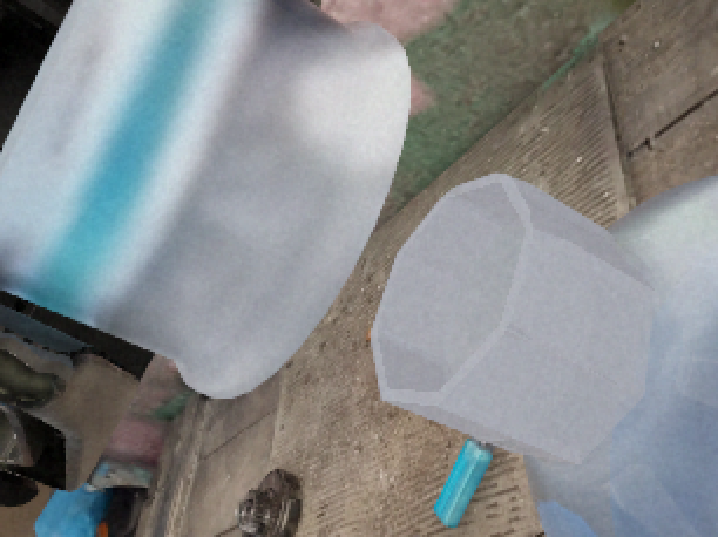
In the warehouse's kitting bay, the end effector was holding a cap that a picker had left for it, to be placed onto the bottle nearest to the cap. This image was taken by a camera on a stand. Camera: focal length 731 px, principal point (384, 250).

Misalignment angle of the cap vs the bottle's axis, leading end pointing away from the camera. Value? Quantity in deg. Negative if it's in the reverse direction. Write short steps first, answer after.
If it were straight, the cap would be seen about 73° from end-on
It's seen about 69° from end-on
Its rear end leans 73 - 69 = 4° towards the camera, so its leading end points away from the camera
So: 4
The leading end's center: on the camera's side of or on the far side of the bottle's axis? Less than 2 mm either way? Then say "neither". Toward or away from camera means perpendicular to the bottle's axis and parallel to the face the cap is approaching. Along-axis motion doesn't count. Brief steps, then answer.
Leading end at (285, 208), bottle at (440, 287)
Gap along the axis ≈ 21.9 mm
Pushed straight on, it lands at (476, 302)
Its miss has a component of 38.8 px towards the camera
Scale that way ≈ 5.08 px/mm
Offset = 38.8 / 5.08 = 7.6 mm
So: camera's side
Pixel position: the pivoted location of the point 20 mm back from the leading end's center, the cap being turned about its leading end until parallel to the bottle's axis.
(54, 95)
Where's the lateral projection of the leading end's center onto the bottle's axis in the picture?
(263, 201)
